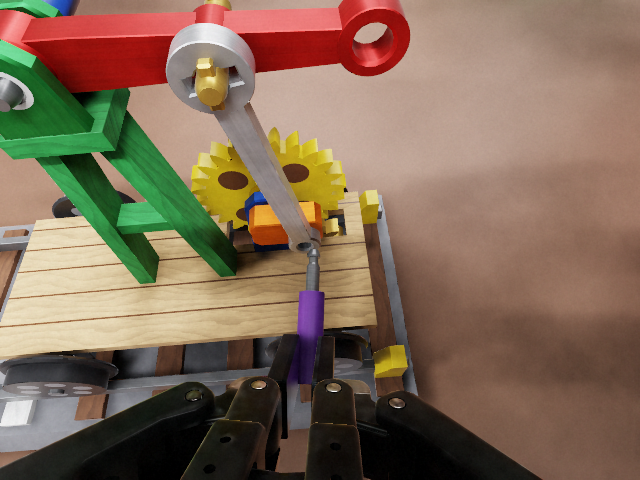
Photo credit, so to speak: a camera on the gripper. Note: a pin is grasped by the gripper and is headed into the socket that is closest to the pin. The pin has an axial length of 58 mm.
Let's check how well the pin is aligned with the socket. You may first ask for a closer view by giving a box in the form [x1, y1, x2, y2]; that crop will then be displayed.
[280, 240, 380, 340]
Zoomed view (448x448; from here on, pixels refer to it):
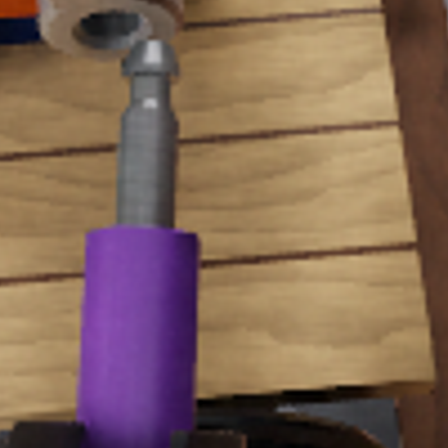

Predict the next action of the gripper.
Swing the pin's tail end 6.3° to the right and 10.8° nearer to the camera, pivoting on its leading end. Shift the pin 4.1 mm to the left. Then push it straight in.

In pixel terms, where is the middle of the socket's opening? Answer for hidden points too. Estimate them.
[111, 29]

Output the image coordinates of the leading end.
[152, 45]

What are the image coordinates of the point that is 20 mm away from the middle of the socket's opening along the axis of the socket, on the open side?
[122, 210]

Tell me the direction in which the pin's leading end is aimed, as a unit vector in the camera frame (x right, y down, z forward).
[0.04, -0.95, 0.31]

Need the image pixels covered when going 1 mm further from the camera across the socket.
4.6

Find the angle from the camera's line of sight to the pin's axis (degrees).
73.2°

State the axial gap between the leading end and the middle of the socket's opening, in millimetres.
2.1 mm

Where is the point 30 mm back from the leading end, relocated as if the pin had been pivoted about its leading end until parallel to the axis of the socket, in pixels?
[173, 327]

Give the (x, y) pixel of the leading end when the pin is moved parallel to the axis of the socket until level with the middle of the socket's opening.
[151, 27]
